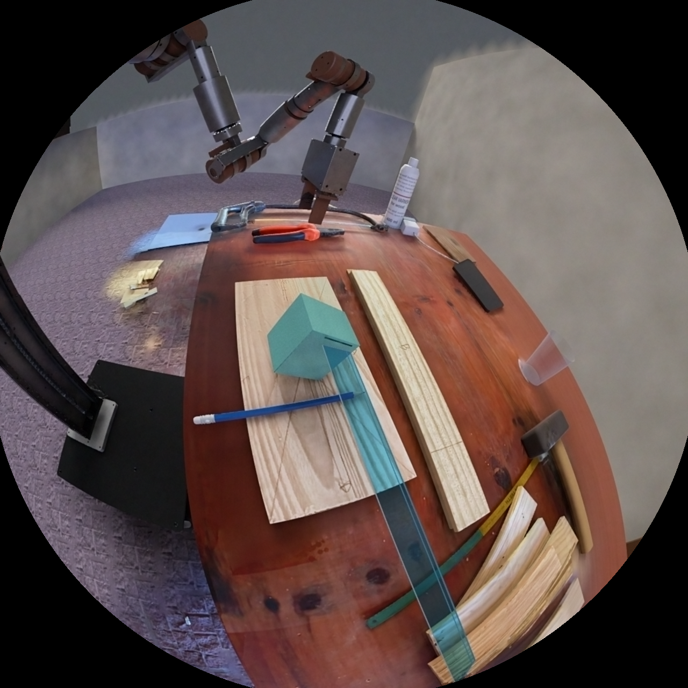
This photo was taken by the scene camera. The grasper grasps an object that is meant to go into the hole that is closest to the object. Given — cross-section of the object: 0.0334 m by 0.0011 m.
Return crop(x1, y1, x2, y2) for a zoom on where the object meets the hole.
crop(250, 300, 430, 480)
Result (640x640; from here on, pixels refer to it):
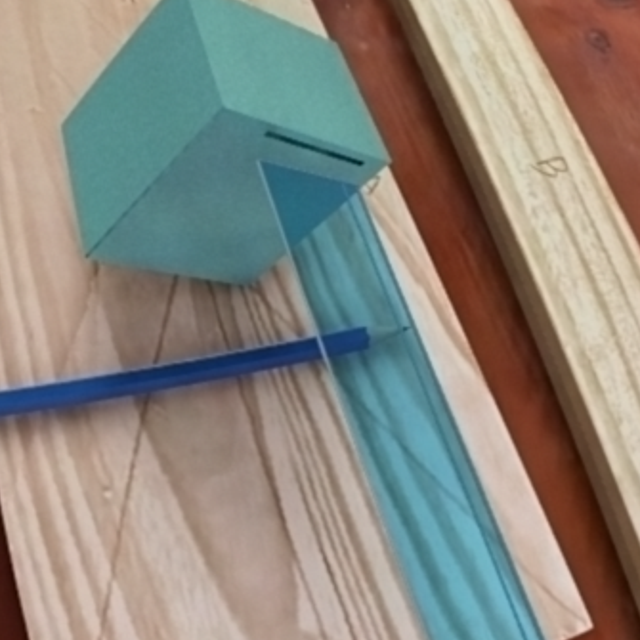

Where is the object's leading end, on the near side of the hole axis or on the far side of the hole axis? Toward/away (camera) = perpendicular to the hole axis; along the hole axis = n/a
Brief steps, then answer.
Leading end at (309, 172), hole at (317, 149)
Gap along the axis ≈ 3.8 mm
Pushed straight in, it lands at (304, 160)
Its miss has a component of 5.3 px to the far side
Scale that way ≈ 2.32 px/mm
Offset = 5.3 / 2.32 = 2.3 mm
=> far side

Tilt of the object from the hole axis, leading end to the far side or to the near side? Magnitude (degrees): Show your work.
Leading end at (309, 172)
50 mm back along its center line: (378, 353)
If it were straight, that would be at (380, 353)
The difference has a component of 0.4 px to the near side
At about 1.63 px/mm, that's 0.4 / 1.63 = 0.2 mm
Its rear end leans asin(0.2 / 50) = 0° that way
=> 0°

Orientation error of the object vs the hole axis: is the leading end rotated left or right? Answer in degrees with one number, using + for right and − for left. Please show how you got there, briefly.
Leading end at (309, 172)
50 mm back along its center line: (378, 353)
If it were straight, that would be at (380, 353)
The difference has a component of 2.0 px left
At about 4.66 px/mm, that's 2.0 / 4.66 = 0.4 mm
Its rear end leans asin(0.4 / 50) = 0° that way
=> 0

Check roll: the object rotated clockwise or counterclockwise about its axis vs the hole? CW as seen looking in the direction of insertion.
counterclockwise

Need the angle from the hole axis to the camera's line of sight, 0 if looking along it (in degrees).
55°

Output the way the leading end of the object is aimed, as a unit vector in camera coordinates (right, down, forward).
[-0.31, -0.77, 0.56]

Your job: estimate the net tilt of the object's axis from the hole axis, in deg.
1°
